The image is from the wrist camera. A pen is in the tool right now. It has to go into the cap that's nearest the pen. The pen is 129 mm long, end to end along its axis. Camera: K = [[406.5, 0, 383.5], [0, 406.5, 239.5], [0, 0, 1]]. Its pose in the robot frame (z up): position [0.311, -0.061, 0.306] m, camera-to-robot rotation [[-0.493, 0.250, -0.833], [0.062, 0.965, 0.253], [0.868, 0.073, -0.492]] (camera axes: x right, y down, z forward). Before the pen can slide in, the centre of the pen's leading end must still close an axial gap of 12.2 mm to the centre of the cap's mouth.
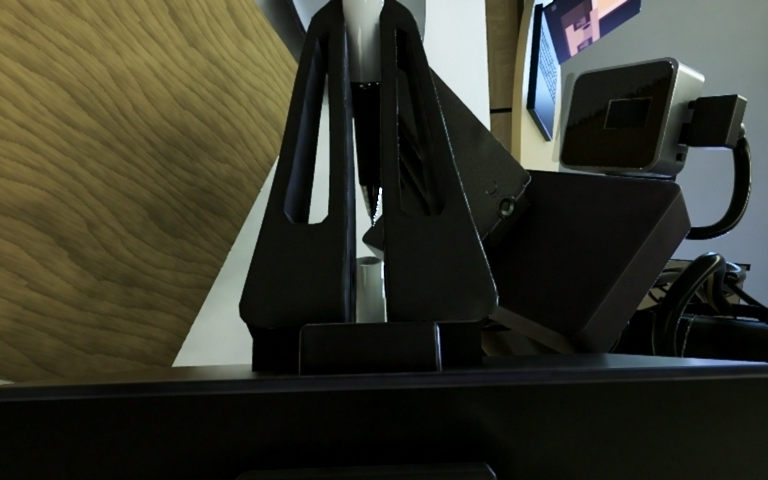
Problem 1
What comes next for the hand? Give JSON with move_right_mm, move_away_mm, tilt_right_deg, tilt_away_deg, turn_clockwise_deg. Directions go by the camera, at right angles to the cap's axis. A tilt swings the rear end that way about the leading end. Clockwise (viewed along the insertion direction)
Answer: {"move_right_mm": -1.8, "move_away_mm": 8.5, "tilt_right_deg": 0, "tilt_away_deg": 9, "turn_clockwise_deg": 0}
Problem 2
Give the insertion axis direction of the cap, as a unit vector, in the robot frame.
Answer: [0.00, 1.00, -0.03]
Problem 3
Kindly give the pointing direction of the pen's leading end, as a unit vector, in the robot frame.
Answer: [-0.13, 0.98, -0.11]
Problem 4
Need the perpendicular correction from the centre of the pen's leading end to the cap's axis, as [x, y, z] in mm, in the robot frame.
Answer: [-6.2, -0.2, -6.1]
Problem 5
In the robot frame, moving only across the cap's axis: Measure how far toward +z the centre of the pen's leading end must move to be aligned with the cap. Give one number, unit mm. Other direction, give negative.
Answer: -6.1
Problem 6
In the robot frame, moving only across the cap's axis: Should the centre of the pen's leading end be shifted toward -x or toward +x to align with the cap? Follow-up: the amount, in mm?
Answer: -x, 6.2 mm
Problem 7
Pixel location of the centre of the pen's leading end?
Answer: (372, 227)
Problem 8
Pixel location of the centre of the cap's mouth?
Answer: (368, 260)
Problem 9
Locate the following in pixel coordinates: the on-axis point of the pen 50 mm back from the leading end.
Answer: (364, 20)
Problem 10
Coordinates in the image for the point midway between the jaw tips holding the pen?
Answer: (362, 20)
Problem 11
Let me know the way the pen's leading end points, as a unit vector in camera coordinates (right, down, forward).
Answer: [0.03, 0.91, 0.42]
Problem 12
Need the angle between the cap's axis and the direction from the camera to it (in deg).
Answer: 72°
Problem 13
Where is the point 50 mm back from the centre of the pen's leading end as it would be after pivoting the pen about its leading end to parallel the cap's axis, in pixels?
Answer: (363, 25)
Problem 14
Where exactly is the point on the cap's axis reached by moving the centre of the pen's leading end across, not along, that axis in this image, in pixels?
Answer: (366, 221)
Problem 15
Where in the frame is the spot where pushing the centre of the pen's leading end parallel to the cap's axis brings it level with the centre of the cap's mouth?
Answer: (374, 269)
